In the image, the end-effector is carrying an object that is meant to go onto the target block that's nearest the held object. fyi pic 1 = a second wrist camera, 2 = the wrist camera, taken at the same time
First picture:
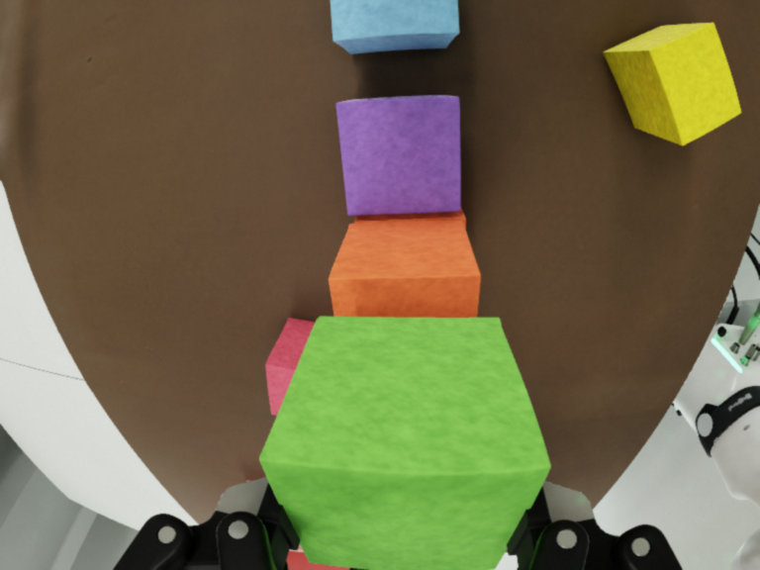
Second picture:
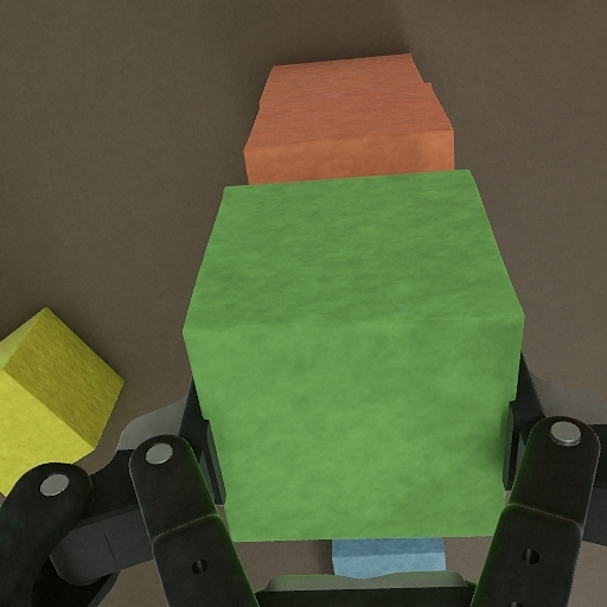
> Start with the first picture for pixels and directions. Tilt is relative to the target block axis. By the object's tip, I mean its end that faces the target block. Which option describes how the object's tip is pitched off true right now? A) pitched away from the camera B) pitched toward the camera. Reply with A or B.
A

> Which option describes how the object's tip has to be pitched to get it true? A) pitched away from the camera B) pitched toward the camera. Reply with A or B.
B

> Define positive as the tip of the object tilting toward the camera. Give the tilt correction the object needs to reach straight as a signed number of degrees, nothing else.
5

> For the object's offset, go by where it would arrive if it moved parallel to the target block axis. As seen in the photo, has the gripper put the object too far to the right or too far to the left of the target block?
It has put it too far to the right.
